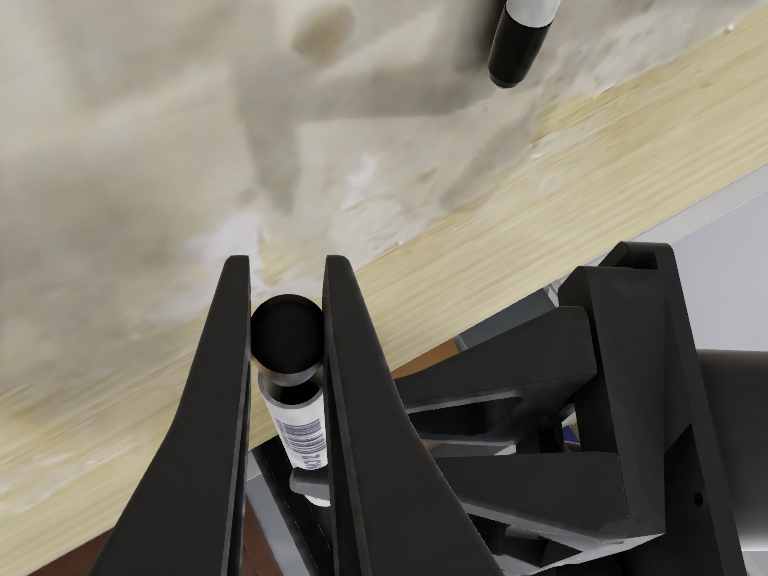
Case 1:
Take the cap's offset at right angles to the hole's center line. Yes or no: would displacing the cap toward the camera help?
Yes
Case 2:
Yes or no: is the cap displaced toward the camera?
No
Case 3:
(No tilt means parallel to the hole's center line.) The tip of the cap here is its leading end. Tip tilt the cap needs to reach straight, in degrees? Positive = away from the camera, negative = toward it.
-12.8°
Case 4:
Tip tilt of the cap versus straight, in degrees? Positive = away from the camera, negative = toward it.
+12.8°
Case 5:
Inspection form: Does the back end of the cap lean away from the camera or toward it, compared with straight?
The back end leans 12.8° toward the camera.
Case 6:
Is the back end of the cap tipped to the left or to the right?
right
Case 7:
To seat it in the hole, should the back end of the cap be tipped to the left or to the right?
left
